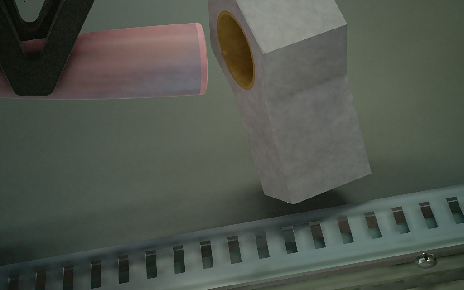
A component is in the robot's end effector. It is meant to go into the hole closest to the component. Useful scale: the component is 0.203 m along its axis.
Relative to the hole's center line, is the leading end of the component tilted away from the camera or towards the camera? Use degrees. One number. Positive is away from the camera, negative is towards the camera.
-10

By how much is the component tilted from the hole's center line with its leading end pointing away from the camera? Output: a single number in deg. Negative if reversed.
-10

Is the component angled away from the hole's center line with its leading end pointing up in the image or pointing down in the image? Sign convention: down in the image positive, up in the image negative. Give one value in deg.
+18

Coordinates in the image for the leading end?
(204, 59)

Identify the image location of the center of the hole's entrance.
(235, 50)

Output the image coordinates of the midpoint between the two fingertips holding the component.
(32, 72)

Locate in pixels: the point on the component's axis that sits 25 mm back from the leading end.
(140, 60)

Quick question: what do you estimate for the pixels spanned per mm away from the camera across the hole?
0.9

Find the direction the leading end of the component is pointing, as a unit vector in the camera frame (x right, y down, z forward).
[0.98, -0.03, 0.17]

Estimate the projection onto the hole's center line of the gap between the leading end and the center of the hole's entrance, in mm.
13.2

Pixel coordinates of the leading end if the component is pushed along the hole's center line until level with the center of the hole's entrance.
(235, 49)
